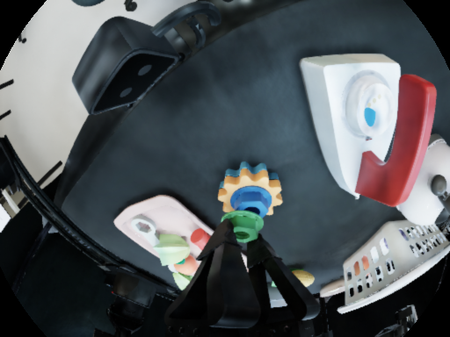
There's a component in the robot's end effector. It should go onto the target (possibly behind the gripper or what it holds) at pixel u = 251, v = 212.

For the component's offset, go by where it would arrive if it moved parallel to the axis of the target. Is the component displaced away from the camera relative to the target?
Yes
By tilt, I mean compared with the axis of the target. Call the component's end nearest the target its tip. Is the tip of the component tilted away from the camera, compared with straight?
No
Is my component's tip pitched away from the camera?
No.
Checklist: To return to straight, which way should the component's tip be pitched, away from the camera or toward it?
The tip should be pitched 4° away from the camera.
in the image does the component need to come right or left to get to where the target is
right
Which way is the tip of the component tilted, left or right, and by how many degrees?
Right, 3 degrees
